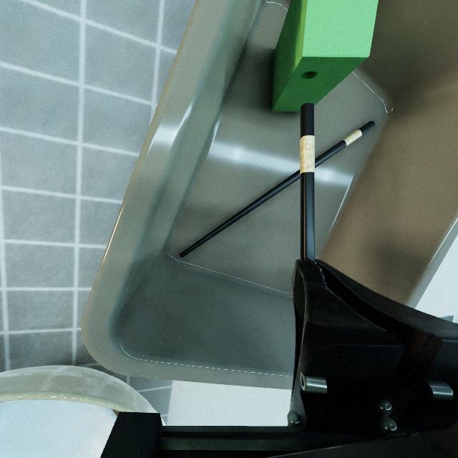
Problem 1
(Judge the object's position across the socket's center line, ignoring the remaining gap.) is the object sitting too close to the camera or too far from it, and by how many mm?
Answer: too close to the camera, 4.9 mm
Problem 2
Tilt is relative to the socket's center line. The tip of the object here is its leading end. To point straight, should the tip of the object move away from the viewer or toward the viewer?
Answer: toward
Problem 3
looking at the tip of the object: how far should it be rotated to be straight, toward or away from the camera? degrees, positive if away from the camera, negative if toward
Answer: -13°
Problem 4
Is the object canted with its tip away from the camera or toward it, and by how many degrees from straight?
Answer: Tip away from the camera, 13°
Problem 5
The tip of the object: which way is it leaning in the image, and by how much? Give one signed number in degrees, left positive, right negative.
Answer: 6°
